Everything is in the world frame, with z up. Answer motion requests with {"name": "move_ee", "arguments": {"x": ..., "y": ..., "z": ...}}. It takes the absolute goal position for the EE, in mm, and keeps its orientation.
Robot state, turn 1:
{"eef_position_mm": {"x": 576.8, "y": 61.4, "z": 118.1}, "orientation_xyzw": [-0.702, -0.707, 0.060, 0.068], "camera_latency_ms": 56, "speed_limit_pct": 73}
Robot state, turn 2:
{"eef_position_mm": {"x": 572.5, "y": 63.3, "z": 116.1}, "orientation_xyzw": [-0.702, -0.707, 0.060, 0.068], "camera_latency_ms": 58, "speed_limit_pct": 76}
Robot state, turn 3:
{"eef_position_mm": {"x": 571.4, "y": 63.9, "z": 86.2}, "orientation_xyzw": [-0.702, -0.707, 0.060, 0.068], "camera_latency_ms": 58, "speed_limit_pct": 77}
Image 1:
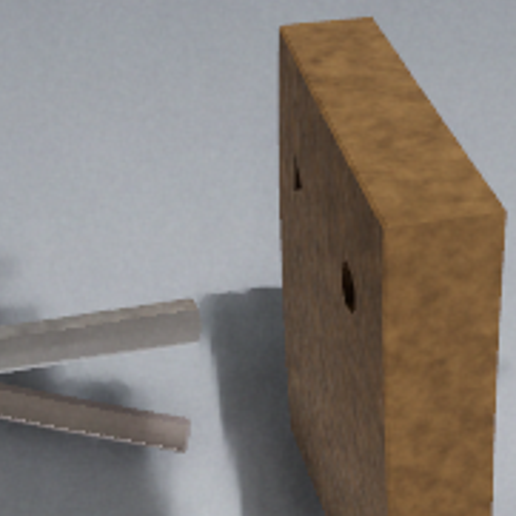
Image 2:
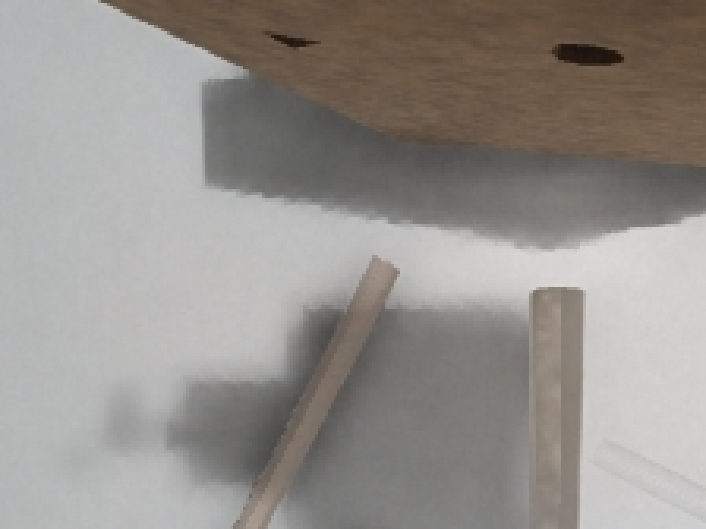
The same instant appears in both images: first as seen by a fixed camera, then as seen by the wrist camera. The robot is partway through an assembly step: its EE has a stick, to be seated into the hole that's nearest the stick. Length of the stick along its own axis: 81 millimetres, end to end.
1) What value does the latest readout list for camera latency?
58 ms
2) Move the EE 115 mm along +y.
{"name": "move_ee", "arguments": {"x": 571.4, "y": 178.9, "z": 86.2}}
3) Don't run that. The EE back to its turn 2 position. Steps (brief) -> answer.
Now at {"x": 571.4, "y": 63.9, "z": 86.2}
Move by {"x": 1.1, "y": -0.6, "z": 29.9}
x: 571.4 + 1.1 = 572.5
y: 63.9 - 0.6 = 63.3
z: 86.2 + 29.9 = 116.1
So: {"name": "move_ee", "arguments": {"x": 572.5, "y": 63.3, "z": 116.1}}
